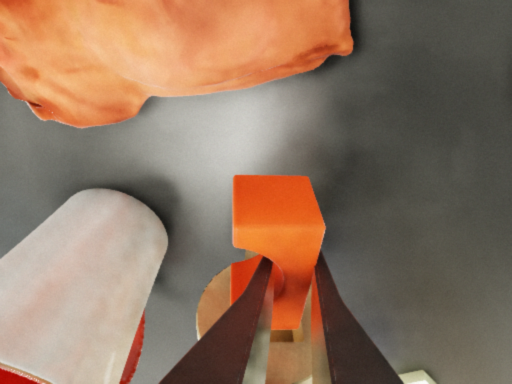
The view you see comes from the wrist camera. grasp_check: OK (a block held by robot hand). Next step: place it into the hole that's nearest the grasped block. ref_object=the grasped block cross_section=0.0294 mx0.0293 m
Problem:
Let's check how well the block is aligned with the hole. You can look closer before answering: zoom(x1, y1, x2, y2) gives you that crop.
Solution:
zoom(110, 114, 380, 384)
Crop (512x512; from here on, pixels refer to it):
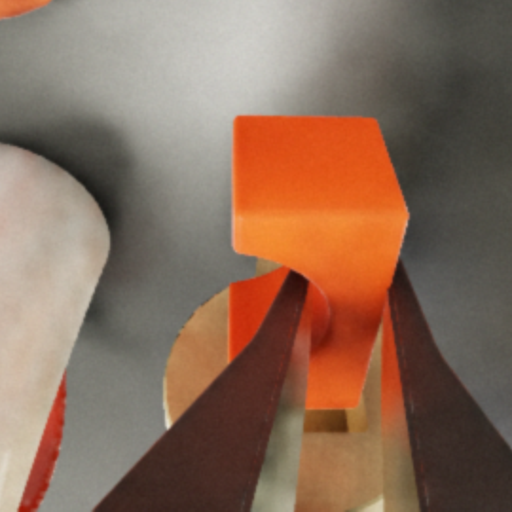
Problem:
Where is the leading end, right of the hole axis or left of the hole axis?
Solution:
Left
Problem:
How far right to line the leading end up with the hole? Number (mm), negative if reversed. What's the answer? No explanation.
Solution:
3.0
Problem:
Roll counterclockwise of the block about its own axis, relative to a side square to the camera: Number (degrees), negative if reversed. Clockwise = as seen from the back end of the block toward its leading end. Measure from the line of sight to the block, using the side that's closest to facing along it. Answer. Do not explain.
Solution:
10.8
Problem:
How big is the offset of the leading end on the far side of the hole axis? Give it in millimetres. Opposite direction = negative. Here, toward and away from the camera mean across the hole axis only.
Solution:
-1.1
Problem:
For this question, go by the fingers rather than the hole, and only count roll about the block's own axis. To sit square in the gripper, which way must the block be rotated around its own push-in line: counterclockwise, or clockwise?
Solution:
It must be rotated clockwise, by 11.1 degrees.
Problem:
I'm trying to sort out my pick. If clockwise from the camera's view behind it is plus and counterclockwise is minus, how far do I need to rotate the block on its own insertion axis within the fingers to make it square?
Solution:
11.1°
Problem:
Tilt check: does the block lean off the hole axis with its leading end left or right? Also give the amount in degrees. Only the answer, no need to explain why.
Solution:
0.8° left
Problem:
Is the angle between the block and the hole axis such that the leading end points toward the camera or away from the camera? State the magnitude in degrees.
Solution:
0.1° away
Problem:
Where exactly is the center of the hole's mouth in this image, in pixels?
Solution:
(299, 373)
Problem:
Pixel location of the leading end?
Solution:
(289, 354)
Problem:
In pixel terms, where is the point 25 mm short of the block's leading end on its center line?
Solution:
(297, 285)
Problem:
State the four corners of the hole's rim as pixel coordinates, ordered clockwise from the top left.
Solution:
(238, 322), (350, 322), (369, 432), (237, 434)
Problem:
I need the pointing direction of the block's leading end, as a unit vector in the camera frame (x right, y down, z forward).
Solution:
[-0.06, 0.80, 0.60]
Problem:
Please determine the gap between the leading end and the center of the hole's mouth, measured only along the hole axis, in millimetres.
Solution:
9.1
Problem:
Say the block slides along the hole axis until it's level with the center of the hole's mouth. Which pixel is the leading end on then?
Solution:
(286, 375)
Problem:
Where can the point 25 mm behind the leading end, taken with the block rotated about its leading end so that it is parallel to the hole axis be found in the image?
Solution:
(296, 285)
